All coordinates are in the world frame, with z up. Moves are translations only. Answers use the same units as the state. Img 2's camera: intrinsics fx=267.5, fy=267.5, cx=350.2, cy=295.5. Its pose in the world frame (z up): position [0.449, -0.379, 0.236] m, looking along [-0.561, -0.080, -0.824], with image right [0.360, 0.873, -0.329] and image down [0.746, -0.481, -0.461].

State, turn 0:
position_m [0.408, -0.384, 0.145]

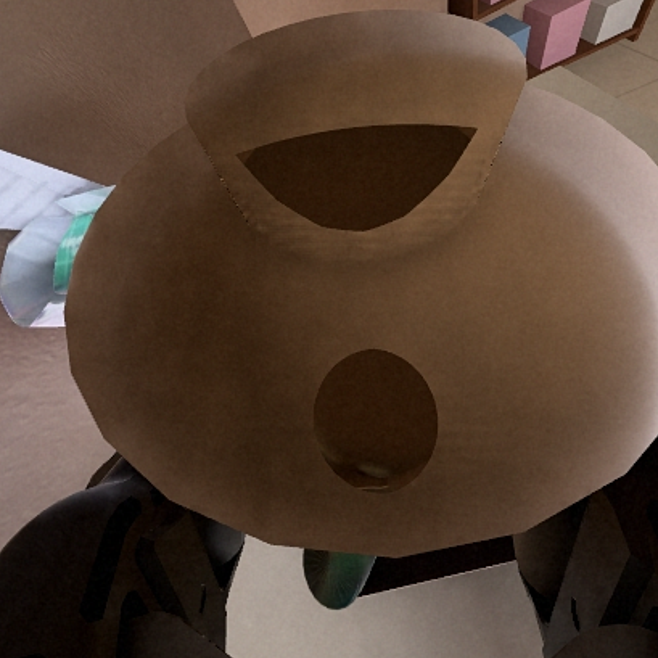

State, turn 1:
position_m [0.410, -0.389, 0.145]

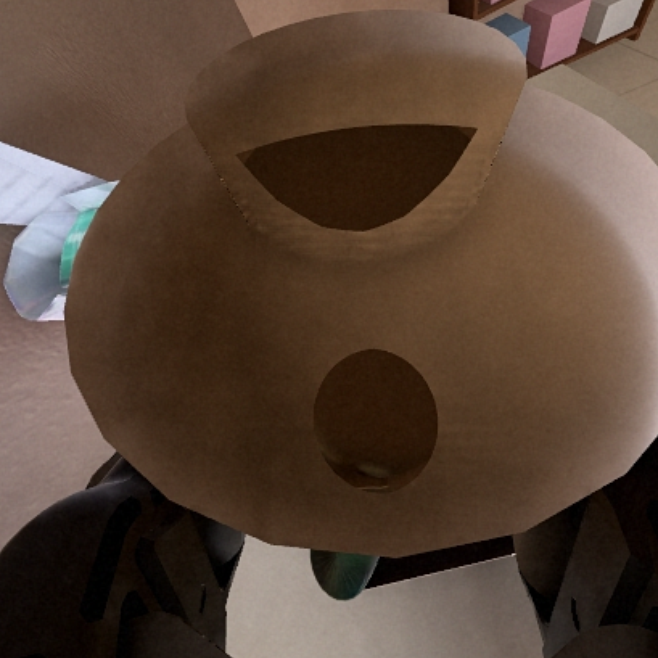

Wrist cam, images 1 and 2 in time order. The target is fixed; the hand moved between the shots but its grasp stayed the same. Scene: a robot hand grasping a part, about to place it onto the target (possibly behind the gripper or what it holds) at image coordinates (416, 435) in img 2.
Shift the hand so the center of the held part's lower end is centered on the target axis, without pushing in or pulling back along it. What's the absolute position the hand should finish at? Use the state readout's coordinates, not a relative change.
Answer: [0.428, -0.387, 0.145]

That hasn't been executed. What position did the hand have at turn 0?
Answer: [0.408, -0.384, 0.145]
